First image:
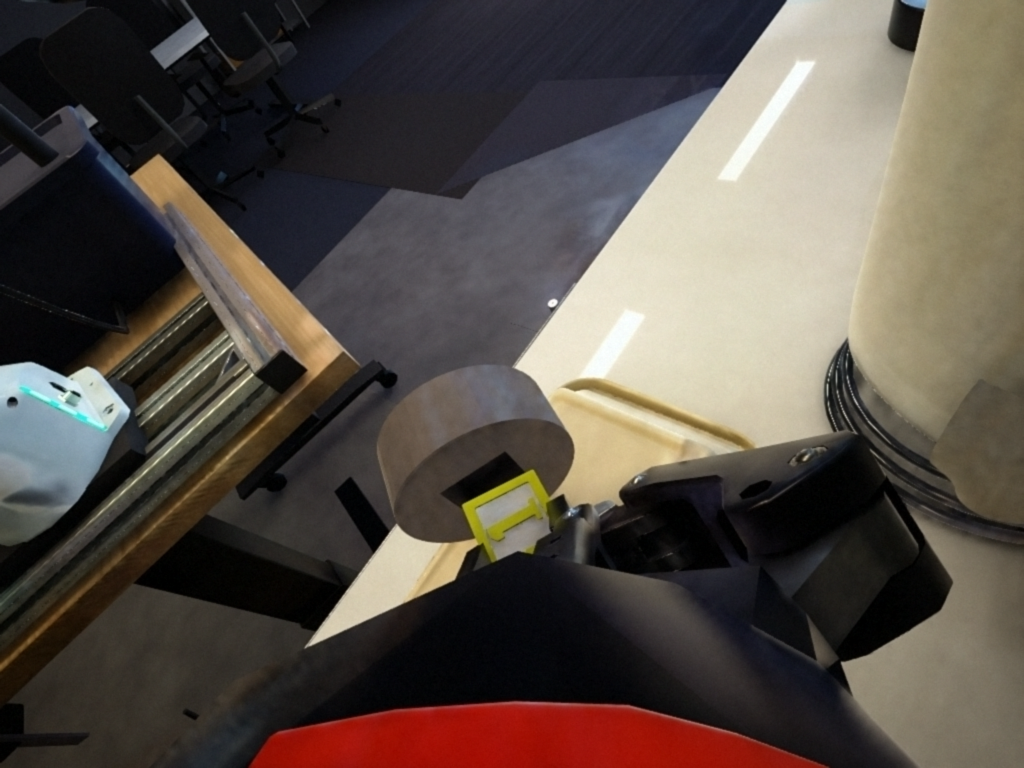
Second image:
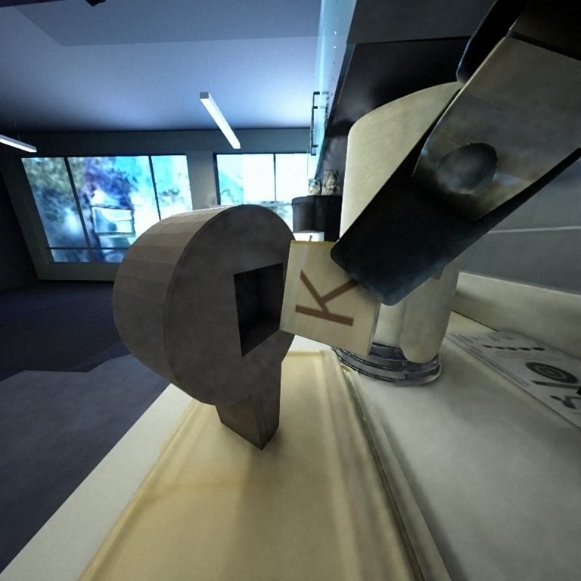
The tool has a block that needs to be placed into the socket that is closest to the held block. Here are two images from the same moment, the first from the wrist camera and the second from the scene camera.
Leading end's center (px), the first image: [505, 504]
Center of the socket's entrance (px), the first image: [489, 487]
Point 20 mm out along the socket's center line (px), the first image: [507, 527]
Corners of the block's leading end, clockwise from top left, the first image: [461, 504], [533, 468], [543, 503], [480, 535]
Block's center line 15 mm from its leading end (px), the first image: [521, 537]
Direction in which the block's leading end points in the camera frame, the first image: [-0.41, -0.67, 0.62]
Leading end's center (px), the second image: [302, 285]
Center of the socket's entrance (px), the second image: [264, 305]
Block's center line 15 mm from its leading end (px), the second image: [339, 292]
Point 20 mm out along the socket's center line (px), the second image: [305, 314]
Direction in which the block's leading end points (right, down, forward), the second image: [-0.87, -0.17, 0.47]
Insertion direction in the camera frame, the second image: [-0.86, -0.13, 0.49]
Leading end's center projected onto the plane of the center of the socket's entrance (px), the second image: [270, 281]
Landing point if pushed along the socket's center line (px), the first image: [490, 472]
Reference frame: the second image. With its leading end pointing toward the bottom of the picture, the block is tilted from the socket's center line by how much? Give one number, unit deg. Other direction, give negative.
-2
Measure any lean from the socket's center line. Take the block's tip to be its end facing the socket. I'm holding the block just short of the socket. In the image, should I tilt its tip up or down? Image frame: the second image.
Down
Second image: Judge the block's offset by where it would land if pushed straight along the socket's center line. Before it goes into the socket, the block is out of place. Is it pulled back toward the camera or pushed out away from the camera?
Pushed out
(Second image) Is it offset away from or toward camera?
Away
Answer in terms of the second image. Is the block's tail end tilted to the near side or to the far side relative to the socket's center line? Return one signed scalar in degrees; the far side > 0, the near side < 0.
1
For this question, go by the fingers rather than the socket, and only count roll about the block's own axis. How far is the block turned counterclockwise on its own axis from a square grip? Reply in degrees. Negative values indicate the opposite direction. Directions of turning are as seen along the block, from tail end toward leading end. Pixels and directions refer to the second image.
-10
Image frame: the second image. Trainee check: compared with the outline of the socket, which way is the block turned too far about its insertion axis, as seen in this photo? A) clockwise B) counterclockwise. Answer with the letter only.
A
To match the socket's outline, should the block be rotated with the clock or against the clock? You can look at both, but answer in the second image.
against
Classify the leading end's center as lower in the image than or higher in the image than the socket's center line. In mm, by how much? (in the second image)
11 mm higher
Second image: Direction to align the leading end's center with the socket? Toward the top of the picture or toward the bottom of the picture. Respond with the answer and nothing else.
Down
